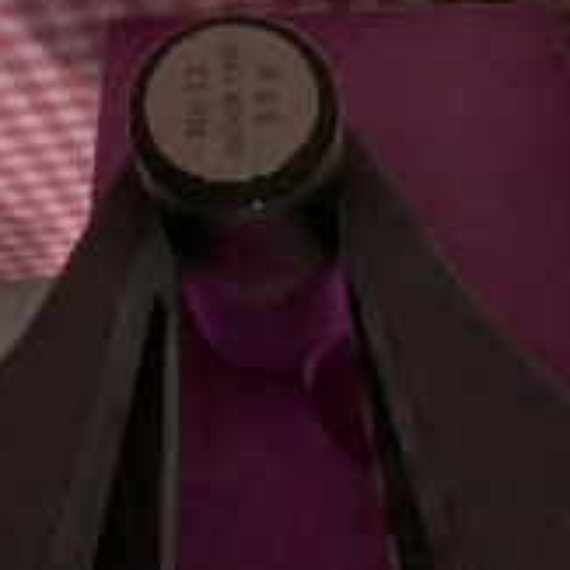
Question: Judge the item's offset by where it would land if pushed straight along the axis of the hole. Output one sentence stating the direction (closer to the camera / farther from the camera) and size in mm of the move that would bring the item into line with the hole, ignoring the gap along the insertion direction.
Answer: Move it 7.9 mm closer to the camera.
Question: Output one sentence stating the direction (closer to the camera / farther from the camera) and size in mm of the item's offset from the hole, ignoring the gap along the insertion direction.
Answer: The item is 7.9 mm farther from the camera.
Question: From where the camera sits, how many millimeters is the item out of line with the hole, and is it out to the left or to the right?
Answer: 18.6 mm, to the left
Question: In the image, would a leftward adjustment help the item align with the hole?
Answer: No
